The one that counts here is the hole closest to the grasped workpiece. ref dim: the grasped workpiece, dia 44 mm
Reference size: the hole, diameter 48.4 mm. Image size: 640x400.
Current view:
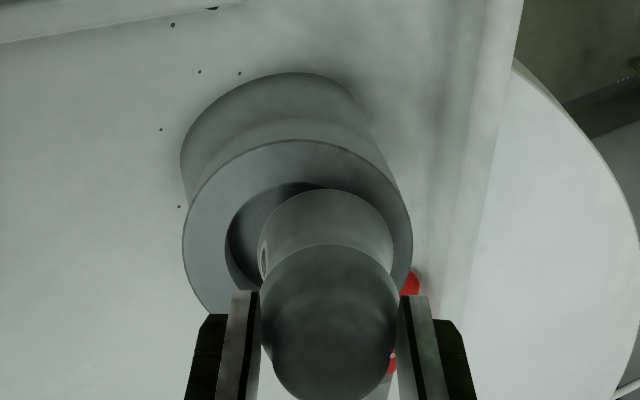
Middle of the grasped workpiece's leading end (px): [325, 252]
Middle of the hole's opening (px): [298, 251]
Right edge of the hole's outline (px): [371, 247]
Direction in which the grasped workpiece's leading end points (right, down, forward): [-0.01, -0.29, 0.96]
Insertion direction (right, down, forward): [-0.03, -0.36, 0.93]
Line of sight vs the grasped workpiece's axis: 21°
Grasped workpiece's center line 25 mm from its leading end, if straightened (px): [328, 288]
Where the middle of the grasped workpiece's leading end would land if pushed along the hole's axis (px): [324, 248]
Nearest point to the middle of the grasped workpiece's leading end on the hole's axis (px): [298, 255]

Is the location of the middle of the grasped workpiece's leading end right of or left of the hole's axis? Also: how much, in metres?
Right, 0.0088 m

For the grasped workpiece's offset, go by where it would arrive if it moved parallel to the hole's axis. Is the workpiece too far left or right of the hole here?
right

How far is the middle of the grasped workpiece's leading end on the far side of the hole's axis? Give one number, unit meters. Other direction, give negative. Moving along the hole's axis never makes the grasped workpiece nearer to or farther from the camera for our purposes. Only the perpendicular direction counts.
-0.0005

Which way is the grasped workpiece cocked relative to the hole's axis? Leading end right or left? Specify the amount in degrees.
Right, 1°

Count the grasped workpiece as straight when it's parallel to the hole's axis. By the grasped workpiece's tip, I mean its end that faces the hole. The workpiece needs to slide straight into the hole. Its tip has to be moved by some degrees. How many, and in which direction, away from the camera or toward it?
4 degrees, toward the camera.

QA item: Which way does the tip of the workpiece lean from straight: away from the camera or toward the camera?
The tip leans 4° away from the camera.
